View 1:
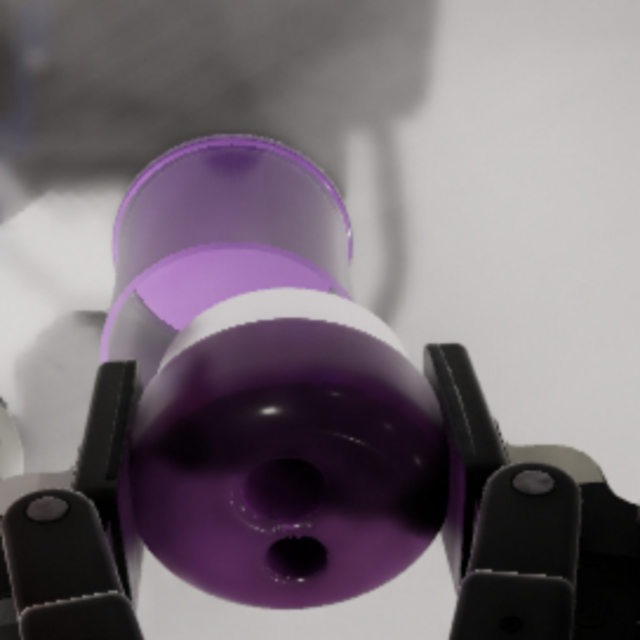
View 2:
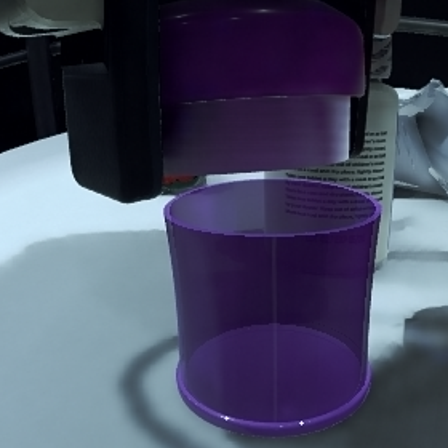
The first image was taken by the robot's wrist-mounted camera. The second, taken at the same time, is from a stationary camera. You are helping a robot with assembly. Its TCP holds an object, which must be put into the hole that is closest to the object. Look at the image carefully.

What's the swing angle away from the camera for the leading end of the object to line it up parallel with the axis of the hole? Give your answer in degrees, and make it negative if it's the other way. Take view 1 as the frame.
4
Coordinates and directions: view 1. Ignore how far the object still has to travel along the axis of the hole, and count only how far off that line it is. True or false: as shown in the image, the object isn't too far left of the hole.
True
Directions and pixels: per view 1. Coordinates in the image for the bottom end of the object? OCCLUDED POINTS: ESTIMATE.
[285, 395]
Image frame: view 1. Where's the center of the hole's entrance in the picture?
[234, 361]
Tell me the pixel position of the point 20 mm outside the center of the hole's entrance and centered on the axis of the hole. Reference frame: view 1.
[236, 433]
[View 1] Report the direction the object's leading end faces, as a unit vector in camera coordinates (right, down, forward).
[-0.04, -0.43, 0.90]
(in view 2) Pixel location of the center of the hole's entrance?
[272, 201]
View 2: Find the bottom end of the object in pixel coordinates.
[240, 158]
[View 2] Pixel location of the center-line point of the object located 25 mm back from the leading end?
[231, 28]
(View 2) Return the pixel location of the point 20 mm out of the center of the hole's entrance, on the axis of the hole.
[271, 104]
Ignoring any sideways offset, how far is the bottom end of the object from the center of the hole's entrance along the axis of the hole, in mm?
10 mm
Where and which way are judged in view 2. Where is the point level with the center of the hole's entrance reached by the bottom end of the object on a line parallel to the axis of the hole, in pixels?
[241, 209]
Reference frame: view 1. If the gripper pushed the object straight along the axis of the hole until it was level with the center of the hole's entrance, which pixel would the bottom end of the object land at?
[282, 361]
